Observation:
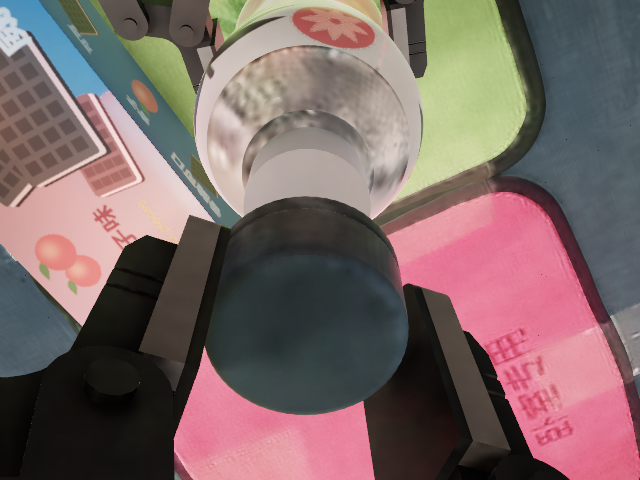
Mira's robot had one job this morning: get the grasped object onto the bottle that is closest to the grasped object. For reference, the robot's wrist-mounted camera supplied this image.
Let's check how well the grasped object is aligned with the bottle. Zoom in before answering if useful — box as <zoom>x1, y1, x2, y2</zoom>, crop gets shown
<zoom>120, 50, 490, 420</zoom>
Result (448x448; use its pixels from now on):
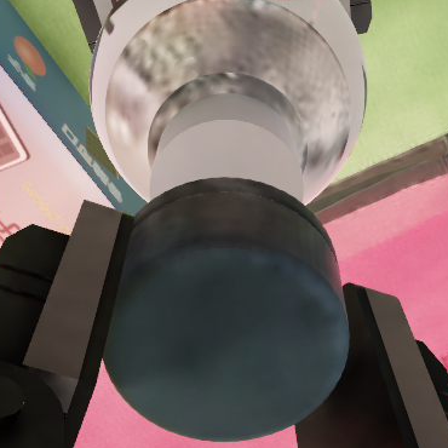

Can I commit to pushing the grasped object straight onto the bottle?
No. Swing the grasped object's tail end 3° closer to the camera, pivoting on its leading end. Then push it straight on.
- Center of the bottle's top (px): (226, 193)
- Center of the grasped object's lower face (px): (225, 277)
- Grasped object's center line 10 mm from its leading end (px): (225, 318)
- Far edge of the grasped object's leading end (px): (223, 366)
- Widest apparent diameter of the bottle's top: 154 px
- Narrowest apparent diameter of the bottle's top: 141 px
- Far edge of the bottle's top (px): (225, 261)
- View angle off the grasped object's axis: 32°
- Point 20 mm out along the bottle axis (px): (225, 246)

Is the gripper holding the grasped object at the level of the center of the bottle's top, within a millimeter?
No
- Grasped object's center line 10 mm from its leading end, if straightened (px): (224, 315)
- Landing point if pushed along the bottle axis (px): (226, 193)
